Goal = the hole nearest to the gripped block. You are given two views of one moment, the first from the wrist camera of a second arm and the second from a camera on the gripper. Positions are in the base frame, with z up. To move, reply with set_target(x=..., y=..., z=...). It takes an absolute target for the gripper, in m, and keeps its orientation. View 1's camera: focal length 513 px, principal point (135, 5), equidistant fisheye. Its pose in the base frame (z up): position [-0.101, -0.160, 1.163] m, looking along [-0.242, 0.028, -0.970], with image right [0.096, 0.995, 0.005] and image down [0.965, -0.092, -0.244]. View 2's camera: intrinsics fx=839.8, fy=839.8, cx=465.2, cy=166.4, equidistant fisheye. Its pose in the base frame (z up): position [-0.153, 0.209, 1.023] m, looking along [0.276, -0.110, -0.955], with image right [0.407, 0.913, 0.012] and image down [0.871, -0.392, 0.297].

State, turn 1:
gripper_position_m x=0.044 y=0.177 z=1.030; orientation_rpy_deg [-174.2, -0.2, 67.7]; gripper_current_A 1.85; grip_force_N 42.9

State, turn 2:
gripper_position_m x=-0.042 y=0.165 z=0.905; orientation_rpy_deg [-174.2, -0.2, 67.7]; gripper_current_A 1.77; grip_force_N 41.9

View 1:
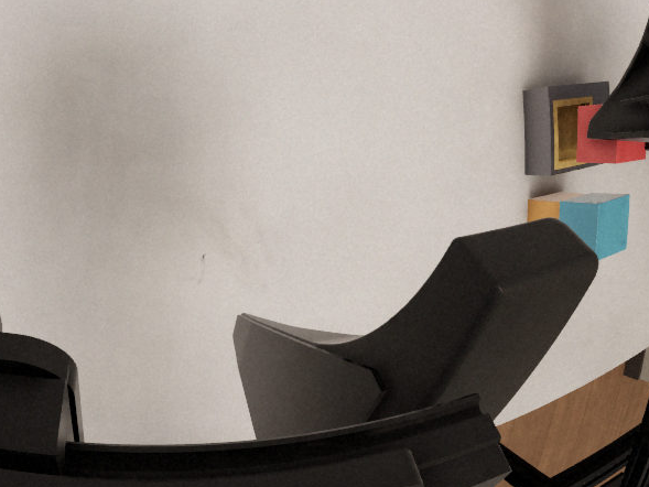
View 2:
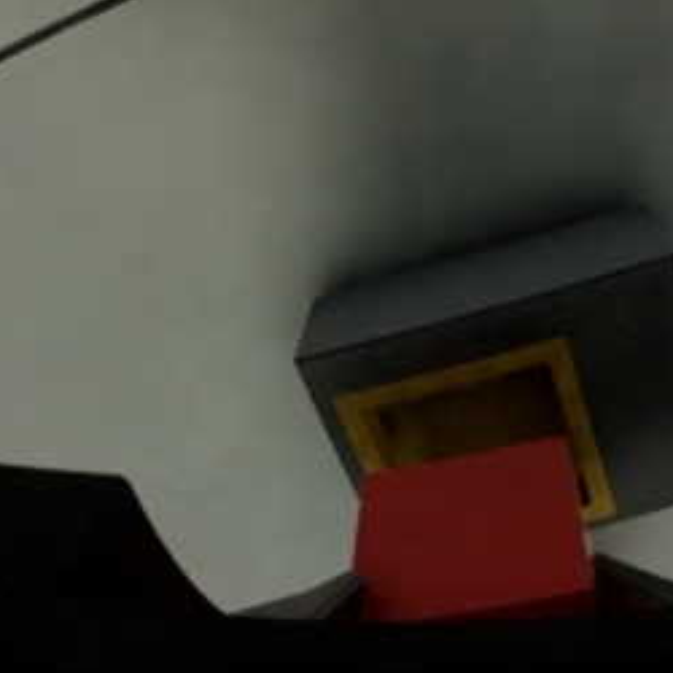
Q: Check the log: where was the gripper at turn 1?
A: x=0.044 y=0.177 z=1.030
